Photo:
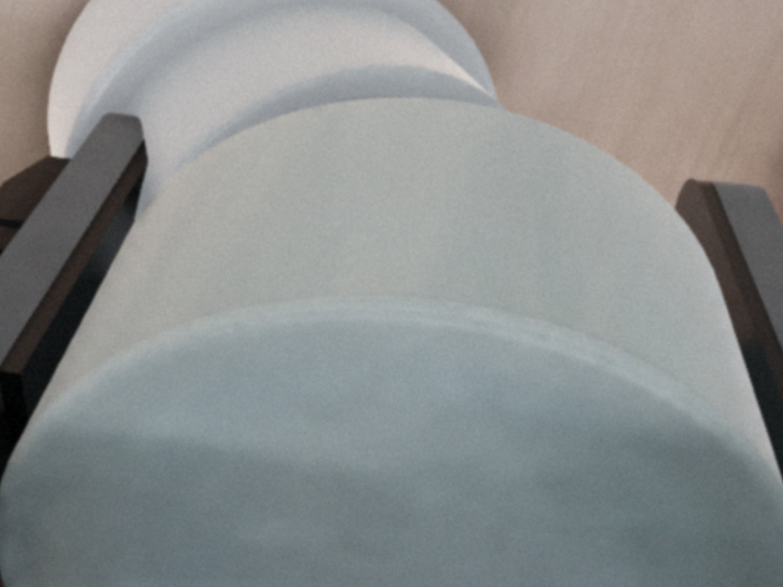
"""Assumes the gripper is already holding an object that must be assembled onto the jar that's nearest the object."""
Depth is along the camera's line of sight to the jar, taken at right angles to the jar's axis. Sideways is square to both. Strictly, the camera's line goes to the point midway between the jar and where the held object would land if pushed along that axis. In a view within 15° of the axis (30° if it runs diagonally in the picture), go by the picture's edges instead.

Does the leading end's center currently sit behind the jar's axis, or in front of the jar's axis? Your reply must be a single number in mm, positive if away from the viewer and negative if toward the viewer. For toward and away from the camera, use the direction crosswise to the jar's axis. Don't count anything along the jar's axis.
0.3
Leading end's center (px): (414, 365)
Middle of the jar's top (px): (355, 272)
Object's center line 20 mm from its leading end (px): (396, 572)
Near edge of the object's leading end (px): (284, 113)
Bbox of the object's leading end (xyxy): [107, 97, 727, 556]
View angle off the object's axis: 44.6 degrees
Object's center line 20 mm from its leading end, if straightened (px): (523, 544)
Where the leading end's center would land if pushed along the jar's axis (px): (357, 273)
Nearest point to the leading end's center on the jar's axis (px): (411, 364)
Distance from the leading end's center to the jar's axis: 0.3 mm
